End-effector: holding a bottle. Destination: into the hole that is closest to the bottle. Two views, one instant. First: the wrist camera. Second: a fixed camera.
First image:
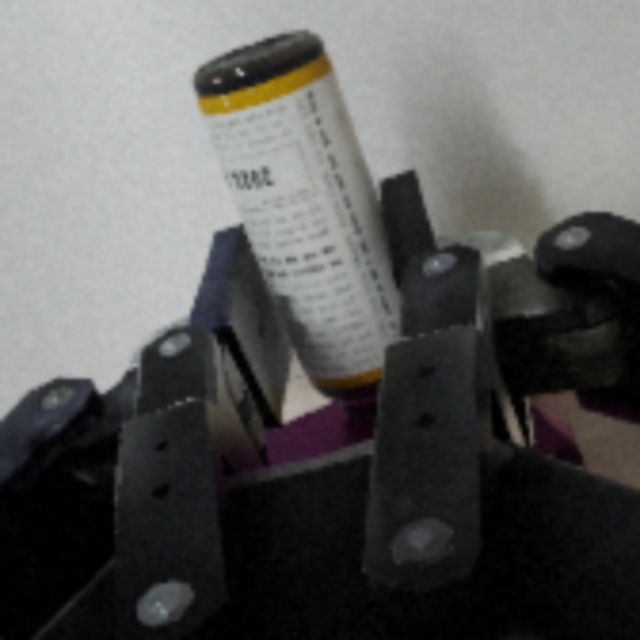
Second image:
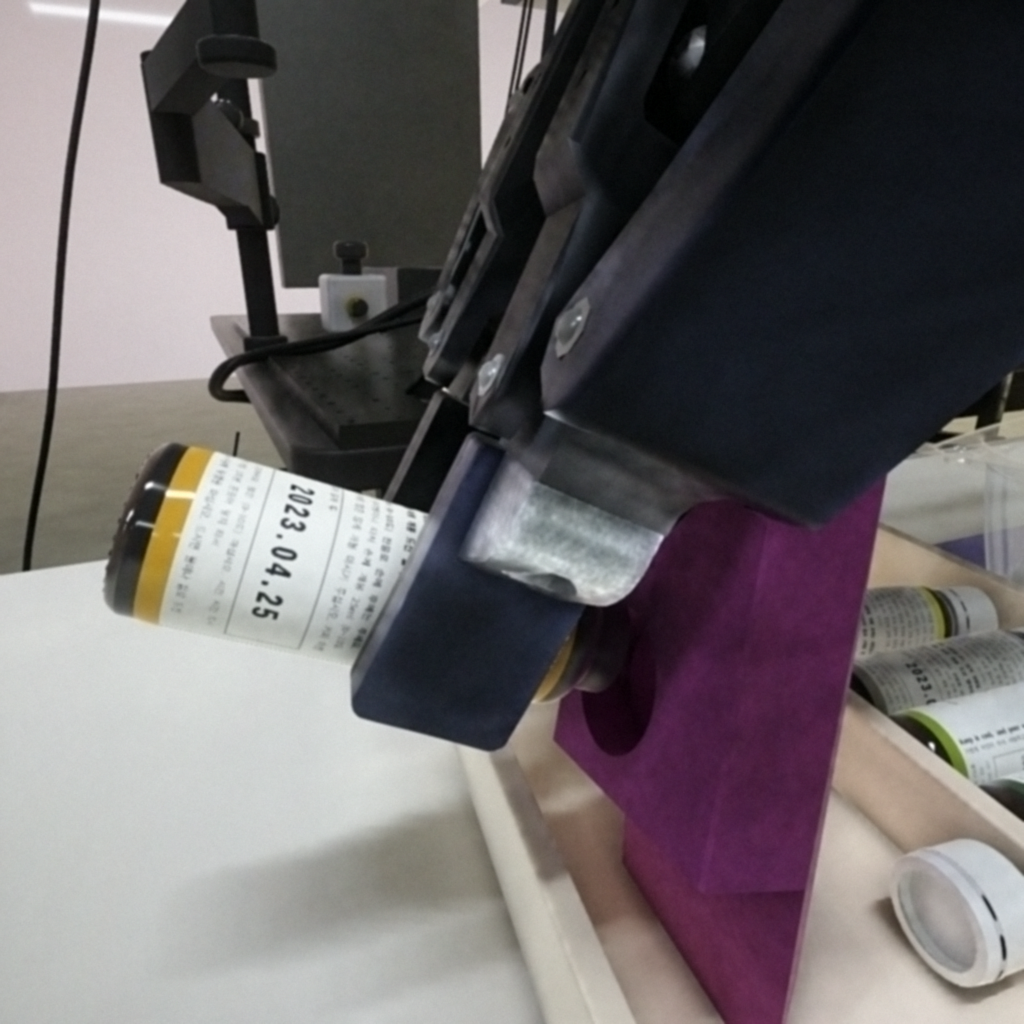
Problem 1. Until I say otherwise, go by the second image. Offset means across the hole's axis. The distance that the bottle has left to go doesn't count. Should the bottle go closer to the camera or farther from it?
Farther
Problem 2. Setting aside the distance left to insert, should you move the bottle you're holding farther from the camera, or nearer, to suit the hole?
Farther
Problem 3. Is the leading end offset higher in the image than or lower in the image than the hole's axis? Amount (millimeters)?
5.7 mm higher
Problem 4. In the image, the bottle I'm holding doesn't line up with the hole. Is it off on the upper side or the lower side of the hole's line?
upper
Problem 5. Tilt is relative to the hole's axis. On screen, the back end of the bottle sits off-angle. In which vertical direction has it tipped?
Up
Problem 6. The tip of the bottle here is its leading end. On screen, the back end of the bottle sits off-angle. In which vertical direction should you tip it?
Down
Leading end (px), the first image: [384, 400]
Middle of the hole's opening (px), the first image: [402, 406]
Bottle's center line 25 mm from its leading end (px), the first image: [339, 286]
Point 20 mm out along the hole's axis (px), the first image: [363, 317]
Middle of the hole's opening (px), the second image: [615, 678]
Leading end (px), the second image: [603, 642]
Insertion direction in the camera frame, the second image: [0.93, 0.15, 0.34]
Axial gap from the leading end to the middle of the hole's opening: 5.3 mm
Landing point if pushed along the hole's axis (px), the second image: [631, 644]
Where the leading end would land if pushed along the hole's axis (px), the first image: [395, 424]
